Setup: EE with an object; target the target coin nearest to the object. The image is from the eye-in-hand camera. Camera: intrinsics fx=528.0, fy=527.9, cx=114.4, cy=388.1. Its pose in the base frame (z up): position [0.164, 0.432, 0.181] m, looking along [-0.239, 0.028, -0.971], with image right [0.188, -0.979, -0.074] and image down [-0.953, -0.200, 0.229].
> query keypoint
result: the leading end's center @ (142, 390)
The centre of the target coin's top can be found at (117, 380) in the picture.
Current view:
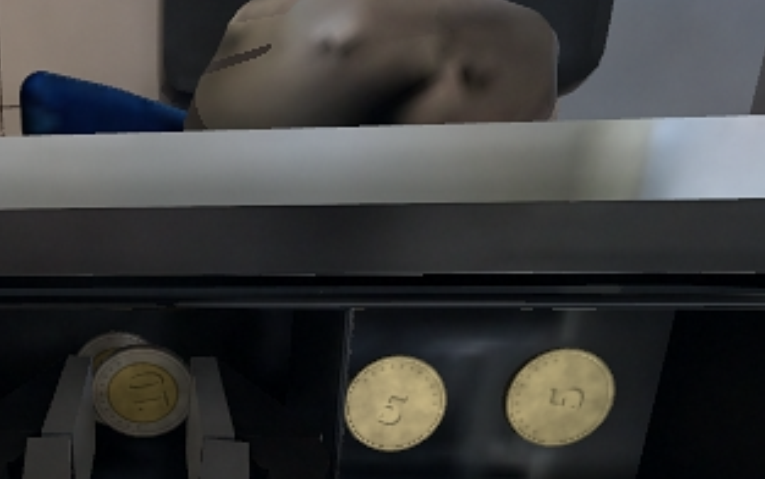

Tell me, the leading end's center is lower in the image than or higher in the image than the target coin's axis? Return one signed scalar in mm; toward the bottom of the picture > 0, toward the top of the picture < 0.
0.4
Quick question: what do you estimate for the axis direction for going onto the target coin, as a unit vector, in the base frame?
[0.00, 0.00, -1.00]
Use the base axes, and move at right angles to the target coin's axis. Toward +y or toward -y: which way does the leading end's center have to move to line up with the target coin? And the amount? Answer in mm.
+y, 7.0 mm
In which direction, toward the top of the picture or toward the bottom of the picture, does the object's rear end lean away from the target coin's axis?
Down
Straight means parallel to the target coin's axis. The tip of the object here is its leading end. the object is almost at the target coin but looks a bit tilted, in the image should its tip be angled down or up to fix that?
its tip should be angled down.
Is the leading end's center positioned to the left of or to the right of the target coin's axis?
Right
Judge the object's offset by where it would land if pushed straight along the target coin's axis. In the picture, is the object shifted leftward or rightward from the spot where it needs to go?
It's shifted rightward.
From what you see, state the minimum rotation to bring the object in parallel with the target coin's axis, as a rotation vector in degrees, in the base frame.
[-4, 18, 0]
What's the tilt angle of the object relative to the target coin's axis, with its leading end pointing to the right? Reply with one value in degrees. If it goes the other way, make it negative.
-0.4
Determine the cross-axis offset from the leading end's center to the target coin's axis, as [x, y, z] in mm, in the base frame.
[-1.0, 7.0, 0.0]
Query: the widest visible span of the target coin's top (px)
98 px
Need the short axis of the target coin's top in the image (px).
94 px
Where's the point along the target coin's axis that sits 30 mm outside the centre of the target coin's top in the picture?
(108, 409)
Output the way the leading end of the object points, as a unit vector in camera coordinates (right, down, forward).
[0.06, -0.52, 0.85]
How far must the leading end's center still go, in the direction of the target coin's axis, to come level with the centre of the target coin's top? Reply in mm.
Can't tell exactly when looking along the axis: about 6 to 21 mm. A look from the side would settle it.
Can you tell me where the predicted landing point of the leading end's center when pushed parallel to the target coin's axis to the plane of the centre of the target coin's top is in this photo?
(143, 382)
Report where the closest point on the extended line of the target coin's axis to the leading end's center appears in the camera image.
(115, 388)
